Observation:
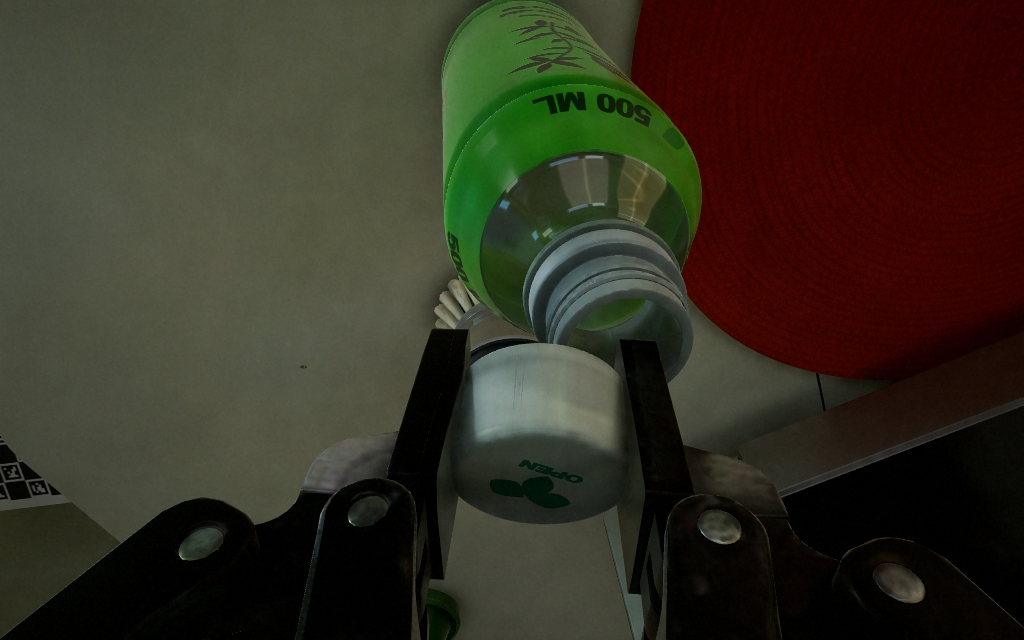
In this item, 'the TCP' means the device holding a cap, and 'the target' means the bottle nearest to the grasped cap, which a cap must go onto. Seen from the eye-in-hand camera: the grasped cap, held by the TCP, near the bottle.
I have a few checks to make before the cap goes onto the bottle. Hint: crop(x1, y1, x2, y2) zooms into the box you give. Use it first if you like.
crop(340, 120, 860, 640)
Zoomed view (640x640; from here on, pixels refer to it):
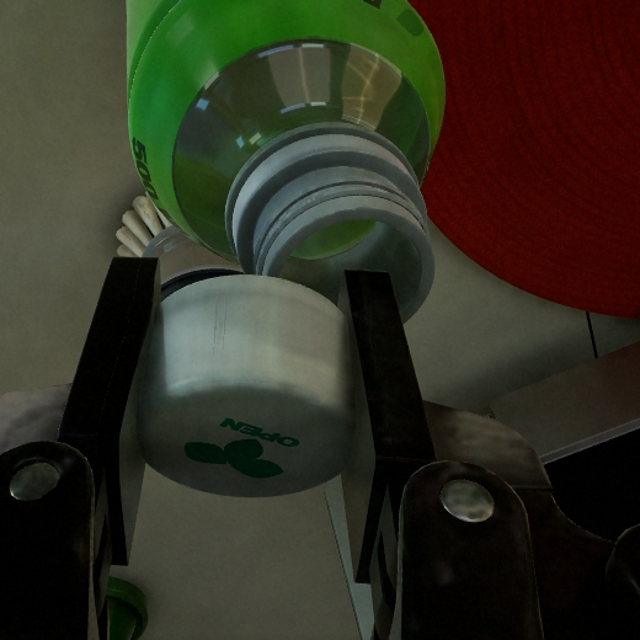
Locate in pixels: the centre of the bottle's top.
[350, 282]
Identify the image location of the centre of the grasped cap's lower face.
[248, 339]
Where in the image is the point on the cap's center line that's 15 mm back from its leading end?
[245, 433]
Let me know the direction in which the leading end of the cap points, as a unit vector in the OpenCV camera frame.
[0.05, -0.72, 0.69]
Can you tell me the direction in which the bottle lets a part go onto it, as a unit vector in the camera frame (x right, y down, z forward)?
[-0.09, -0.55, 0.83]
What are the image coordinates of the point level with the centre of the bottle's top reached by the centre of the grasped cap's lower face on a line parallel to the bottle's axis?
[243, 314]
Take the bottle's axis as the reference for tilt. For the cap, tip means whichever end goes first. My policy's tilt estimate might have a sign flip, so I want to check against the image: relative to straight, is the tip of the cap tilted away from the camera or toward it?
The tip is tilted toward the camera.
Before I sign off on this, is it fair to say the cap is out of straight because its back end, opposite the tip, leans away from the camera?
Yes
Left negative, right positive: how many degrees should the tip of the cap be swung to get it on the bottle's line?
-11.2°
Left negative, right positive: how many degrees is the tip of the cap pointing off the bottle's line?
11.2°
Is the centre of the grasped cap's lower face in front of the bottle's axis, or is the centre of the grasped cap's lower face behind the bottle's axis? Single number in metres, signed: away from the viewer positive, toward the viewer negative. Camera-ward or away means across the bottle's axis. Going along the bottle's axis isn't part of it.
+0.0005
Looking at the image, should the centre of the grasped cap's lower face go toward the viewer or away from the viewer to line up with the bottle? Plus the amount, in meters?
toward, 0.0005 m
